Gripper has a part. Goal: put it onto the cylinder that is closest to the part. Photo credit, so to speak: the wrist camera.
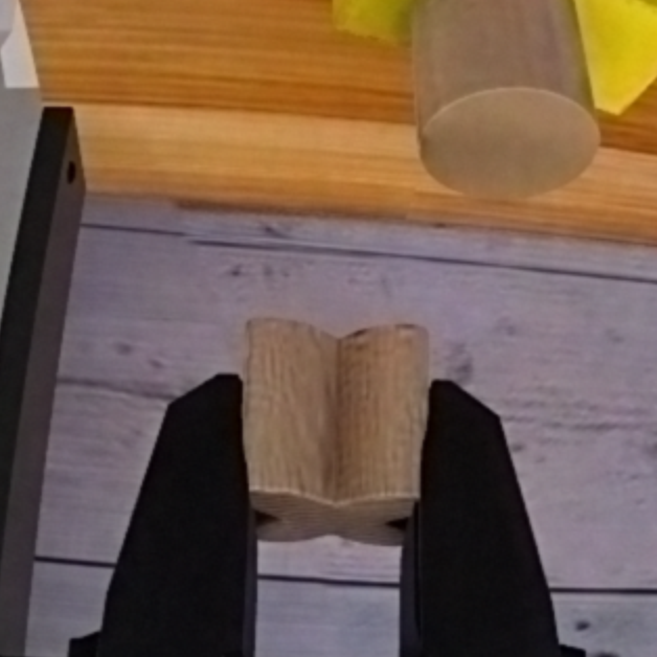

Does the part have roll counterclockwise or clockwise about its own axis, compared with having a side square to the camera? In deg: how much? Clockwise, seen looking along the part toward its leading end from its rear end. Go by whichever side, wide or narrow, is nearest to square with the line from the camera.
clockwise, 1°
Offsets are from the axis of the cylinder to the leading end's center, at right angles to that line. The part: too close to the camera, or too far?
Too far
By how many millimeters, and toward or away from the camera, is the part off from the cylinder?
7.2 mm away from the camera.
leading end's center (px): (335, 359)
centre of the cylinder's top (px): (509, 149)
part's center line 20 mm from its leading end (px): (332, 489)
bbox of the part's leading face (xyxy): [244, 316, 431, 396]
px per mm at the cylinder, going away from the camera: 3.9
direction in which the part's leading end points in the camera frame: [0.04, -0.92, 0.38]
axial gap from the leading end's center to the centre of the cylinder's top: 32.0 mm
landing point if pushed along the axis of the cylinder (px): (338, 181)
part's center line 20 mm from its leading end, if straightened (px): (333, 489)
